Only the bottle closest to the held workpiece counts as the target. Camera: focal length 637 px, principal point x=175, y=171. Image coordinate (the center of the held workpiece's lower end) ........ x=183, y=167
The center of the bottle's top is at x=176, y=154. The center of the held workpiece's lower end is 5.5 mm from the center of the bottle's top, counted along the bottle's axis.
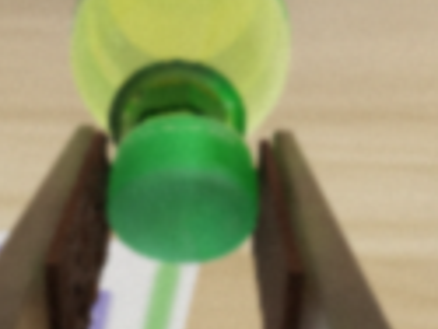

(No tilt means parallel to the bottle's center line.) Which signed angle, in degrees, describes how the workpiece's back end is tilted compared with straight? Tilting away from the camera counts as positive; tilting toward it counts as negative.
+13°
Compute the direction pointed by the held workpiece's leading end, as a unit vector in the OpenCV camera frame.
[0.03, -0.71, 0.70]
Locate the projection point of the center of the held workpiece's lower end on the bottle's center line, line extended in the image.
x=175, y=167
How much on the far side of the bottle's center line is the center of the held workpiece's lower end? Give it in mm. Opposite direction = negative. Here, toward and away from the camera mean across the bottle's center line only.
-0.2
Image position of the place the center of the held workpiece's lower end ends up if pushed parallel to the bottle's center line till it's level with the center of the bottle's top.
x=183, y=153
